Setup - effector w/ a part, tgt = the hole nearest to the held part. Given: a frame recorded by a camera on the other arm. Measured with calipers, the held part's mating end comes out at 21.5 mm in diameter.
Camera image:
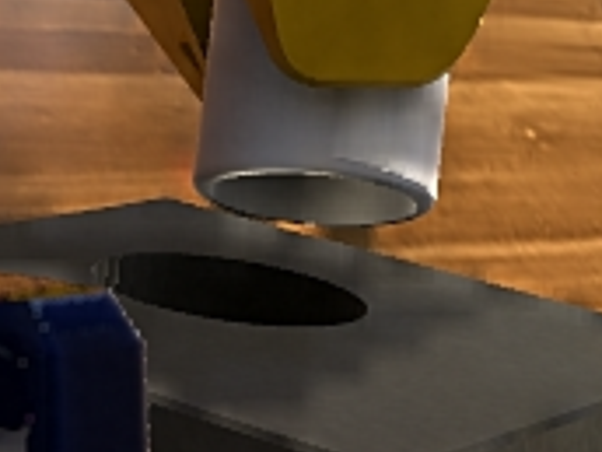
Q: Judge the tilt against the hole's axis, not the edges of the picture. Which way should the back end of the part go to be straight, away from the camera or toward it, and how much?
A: Toward the camera, 25 degrees.
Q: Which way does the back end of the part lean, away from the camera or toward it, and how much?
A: Away from the camera, 25 degrees.
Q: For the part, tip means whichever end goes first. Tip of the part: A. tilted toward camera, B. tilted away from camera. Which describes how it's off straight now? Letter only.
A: A
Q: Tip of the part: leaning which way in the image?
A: Right
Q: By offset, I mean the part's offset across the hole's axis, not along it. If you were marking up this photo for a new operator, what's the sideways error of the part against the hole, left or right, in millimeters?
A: Right, 6.0 mm
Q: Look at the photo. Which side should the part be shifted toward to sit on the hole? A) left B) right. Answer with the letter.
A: A
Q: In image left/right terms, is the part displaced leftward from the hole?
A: No
